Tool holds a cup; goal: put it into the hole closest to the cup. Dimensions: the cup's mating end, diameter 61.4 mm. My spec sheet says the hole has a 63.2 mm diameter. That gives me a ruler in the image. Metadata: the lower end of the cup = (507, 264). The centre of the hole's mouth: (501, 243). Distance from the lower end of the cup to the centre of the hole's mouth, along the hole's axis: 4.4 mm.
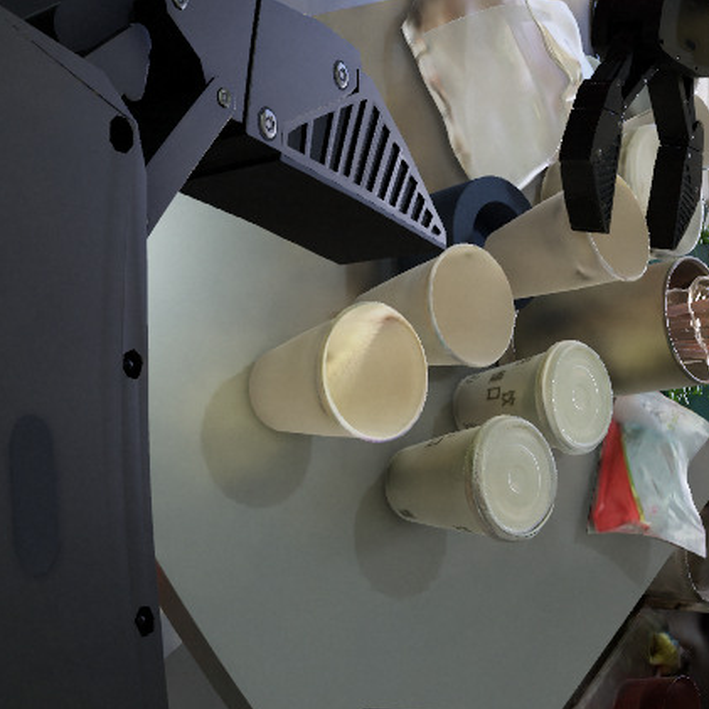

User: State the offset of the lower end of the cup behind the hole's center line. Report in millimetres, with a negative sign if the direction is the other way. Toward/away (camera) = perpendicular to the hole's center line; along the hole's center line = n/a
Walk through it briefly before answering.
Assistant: Leading end at (507, 264), hole at (501, 243)
Gap along the axis ≈ 4.4 mm
Pushed straight in, it lands at (502, 265)
Its miss has a component of 4.7 px toward the viewer
Scale that way ≈ 0.87 px/mm
Offset = 4.7 / 0.87 = 5.4 mm
Answer: -5.4
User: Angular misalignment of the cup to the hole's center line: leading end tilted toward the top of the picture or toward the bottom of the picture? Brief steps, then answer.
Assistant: Leading end at (507, 264)
50 mm back along its center line: (560, 244)
If it were straight, that would be at (560, 252)
The difference has a component of 7.2 px toward the top of the picture
At about 1.43 px/mm, that's 7.2 / 1.43 = 5.0 mm
Its rear end leans asin(5.0 / 50) = 6° that way, so its leading end points toward the bottom of the picture
Answer: down
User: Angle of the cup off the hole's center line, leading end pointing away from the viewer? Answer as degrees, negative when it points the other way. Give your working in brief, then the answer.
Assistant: If it were straight, the cup would be seen about 50° from end-on
It's seen about 53° from end-on
Its rear end leans 53 - 50 = 3° away from the viewer, so its leading end points toward the viewer
Answer: -3
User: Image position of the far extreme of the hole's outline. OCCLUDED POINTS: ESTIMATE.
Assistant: (527, 237)
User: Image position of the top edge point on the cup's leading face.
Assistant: (496, 230)
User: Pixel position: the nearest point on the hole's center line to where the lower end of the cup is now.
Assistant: (506, 241)
